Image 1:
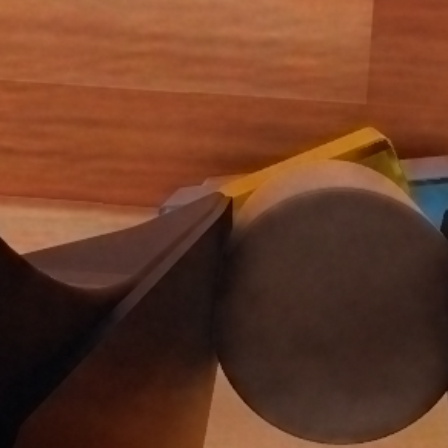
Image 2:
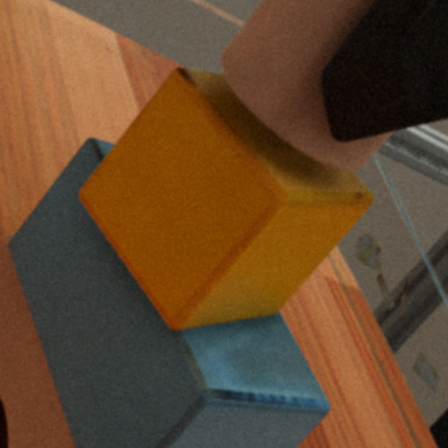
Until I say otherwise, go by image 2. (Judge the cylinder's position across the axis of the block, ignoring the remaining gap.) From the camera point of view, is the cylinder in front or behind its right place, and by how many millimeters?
In front, 2 mm
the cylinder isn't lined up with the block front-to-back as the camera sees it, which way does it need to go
back, away from the camera
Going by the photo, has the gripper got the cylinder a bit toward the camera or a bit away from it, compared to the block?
A bit toward the camera, 2 mm.
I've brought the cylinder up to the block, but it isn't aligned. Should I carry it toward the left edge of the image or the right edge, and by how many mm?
The right edge, 1 mm
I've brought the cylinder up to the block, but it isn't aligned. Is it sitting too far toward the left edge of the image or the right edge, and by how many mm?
The left edge, 1 mm
